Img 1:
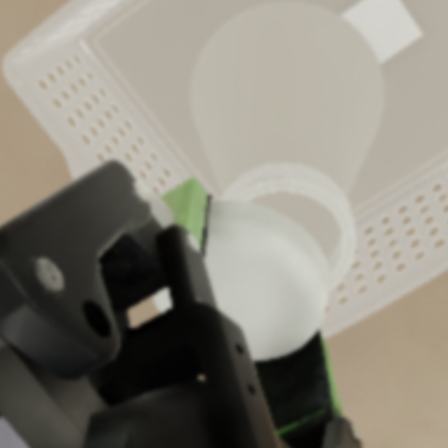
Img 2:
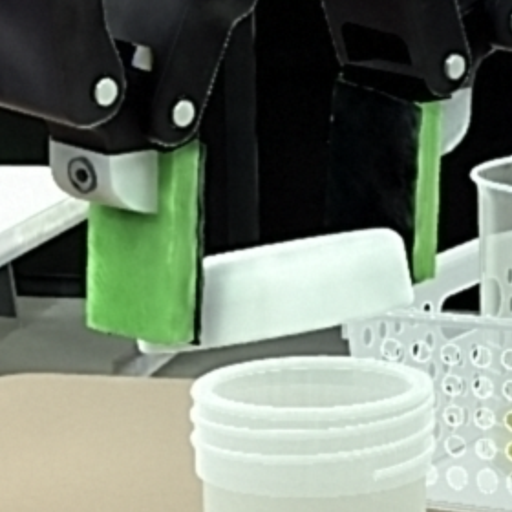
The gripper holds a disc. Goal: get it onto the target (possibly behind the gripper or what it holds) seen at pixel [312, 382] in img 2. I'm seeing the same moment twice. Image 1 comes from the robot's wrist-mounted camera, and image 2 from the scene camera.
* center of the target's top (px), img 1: (283, 246)
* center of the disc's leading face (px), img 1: (243, 271)
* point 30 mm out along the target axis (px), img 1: (281, 301)
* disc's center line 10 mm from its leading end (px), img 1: (235, 292)
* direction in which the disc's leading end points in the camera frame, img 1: [0.21, -0.39, 0.90]
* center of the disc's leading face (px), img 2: (277, 327)
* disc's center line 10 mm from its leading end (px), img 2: (268, 275)
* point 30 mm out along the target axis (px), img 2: (308, 224)
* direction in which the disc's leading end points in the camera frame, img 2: [0.18, 0.98, 0.00]
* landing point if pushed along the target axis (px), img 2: (278, 370)
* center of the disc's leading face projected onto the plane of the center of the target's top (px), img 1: (245, 257)
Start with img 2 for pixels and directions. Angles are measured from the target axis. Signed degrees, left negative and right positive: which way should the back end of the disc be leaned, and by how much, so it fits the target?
+9.0°
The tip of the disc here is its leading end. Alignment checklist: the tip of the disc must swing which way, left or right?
left
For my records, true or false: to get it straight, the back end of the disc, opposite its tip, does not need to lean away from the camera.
True
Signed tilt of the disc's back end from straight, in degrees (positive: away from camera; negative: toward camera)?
+8.6°
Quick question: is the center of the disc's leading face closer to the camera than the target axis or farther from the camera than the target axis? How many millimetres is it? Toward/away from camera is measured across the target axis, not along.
10.8 mm farther
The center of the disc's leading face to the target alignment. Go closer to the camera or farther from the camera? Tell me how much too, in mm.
10.8 mm closer
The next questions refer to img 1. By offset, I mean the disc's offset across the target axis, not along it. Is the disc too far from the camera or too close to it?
Too far from the camera, by 5.2 mm.
